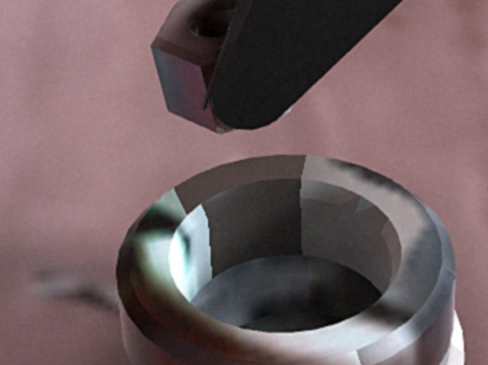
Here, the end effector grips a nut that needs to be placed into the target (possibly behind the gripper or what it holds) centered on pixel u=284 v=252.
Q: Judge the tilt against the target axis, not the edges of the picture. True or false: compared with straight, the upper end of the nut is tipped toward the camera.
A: False

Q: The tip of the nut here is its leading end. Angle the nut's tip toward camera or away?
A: away

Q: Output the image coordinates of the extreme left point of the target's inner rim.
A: [170, 257]

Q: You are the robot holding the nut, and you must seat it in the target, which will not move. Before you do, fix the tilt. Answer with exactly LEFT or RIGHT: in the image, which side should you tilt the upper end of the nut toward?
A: RIGHT

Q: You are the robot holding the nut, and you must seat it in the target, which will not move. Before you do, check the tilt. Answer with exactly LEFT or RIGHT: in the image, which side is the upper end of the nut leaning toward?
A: LEFT

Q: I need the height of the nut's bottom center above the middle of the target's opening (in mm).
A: 17.8 mm

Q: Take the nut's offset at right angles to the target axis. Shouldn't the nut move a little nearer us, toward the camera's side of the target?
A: Yes

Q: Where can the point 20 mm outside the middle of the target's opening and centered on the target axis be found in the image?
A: [279, 110]

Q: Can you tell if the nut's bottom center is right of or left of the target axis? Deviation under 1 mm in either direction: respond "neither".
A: Left

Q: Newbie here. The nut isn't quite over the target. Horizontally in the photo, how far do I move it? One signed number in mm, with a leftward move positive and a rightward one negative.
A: -4.1 mm

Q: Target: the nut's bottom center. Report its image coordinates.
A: [240, 96]

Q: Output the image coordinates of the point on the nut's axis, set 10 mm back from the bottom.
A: [221, 17]

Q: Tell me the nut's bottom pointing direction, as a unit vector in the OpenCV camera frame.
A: [0.20, 0.81, 0.56]

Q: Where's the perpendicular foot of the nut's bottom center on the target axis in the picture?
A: [280, 126]

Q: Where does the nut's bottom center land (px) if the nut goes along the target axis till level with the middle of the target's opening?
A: [246, 221]

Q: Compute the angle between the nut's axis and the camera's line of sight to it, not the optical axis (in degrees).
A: 58°

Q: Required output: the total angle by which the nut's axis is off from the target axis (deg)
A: 10°
